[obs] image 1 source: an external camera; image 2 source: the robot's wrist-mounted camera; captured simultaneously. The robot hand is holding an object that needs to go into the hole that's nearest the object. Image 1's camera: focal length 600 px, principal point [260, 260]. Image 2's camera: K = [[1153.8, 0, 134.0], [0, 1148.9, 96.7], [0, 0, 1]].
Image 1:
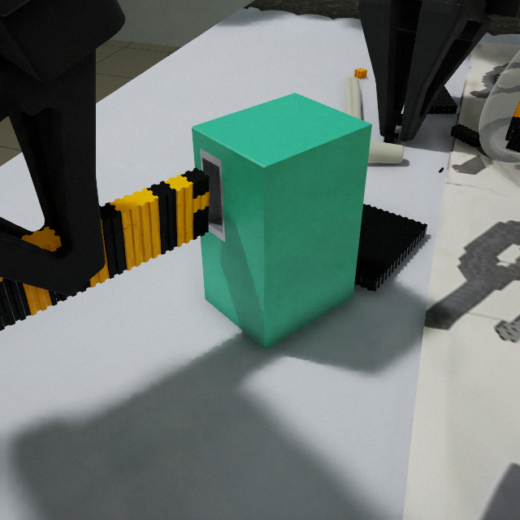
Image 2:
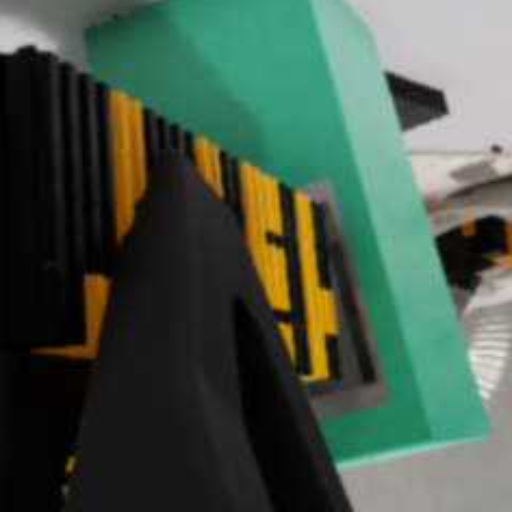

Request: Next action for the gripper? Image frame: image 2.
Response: Twist the object 9 deg anticlockwise, as seen from its rear end. Then slide it straight in.

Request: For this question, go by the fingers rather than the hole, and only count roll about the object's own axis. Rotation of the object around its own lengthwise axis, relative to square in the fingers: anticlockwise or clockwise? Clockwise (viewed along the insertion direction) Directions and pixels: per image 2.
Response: Clockwise
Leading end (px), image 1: [203, 200]
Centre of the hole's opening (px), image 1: [212, 196]
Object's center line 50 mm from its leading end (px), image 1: [64, 260]
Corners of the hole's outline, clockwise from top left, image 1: [202, 157], [219, 167], [222, 233], [206, 222]
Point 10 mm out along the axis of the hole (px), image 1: [188, 206]
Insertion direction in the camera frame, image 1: [0.77, -0.38, 0.51]
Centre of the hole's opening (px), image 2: [319, 297]
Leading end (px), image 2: [310, 294]
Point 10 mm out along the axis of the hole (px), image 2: [297, 290]
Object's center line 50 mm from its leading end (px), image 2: [153, 242]
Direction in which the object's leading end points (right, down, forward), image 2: [0.44, 0.25, 0.86]
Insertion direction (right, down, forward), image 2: [0.43, 0.24, 0.87]
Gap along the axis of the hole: 3.8 mm
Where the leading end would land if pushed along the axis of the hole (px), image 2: [318, 297]
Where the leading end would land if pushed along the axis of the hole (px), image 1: [213, 196]

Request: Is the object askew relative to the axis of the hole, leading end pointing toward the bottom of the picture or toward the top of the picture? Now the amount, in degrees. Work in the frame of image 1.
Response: Up, 1 deg
